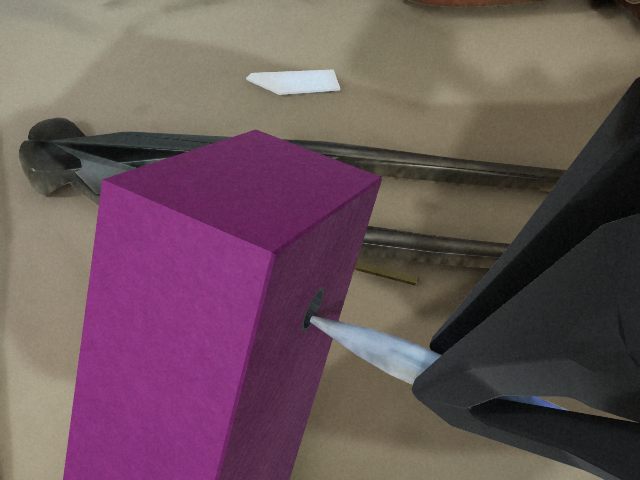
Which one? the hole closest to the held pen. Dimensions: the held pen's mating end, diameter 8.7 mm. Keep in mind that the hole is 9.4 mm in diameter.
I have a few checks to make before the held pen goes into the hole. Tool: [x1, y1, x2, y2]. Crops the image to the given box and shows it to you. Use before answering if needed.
[230, 240, 430, 440]
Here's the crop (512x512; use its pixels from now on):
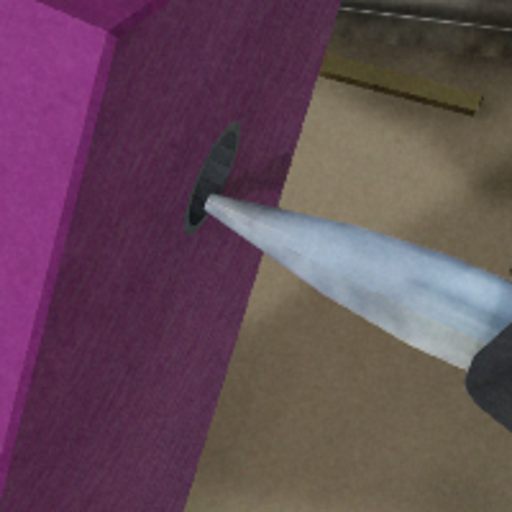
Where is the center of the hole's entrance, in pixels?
(212,178)
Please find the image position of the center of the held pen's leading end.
(207,201)
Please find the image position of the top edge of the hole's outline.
(234,130)
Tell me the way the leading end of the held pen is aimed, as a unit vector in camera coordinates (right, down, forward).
[-0.91, -0.38, 0.18]
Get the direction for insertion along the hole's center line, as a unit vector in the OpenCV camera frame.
[-0.89, -0.37, 0.27]
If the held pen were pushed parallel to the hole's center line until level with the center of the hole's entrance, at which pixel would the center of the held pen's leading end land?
(203,199)
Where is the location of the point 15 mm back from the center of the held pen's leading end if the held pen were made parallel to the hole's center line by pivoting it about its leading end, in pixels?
(356,268)
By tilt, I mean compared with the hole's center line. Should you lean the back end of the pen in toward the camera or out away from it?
toward
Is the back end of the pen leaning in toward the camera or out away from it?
away
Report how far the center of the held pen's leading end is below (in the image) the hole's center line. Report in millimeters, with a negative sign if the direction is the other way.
2
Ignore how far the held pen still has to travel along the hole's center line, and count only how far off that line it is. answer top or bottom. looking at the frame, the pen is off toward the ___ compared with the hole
bottom
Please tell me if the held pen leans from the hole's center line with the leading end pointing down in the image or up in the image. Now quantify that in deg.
1 degree down
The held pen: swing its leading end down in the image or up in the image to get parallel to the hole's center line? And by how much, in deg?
1 degree up
